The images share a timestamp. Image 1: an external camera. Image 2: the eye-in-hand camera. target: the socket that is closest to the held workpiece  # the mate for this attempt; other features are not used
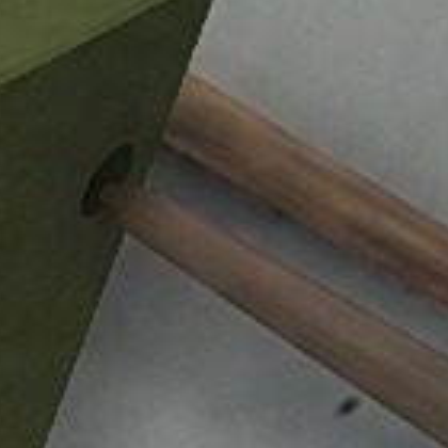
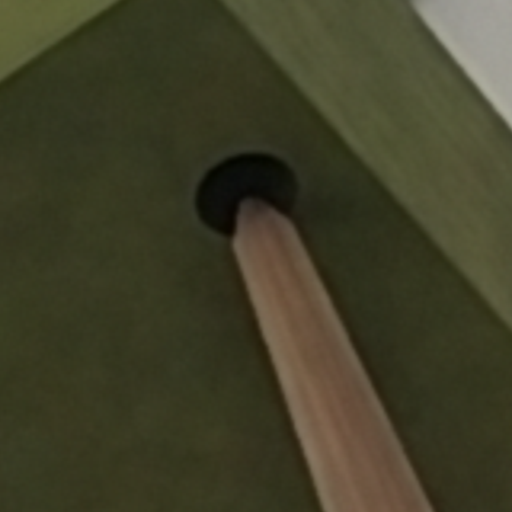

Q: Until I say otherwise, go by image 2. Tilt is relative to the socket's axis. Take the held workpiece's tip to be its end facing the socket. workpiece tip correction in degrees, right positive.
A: 4
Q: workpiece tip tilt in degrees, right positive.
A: -4
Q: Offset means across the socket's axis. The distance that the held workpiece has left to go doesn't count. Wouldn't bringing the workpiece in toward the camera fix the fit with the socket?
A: Yes
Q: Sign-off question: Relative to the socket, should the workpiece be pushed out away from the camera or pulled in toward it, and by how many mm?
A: In toward the camera, 0.7 mm
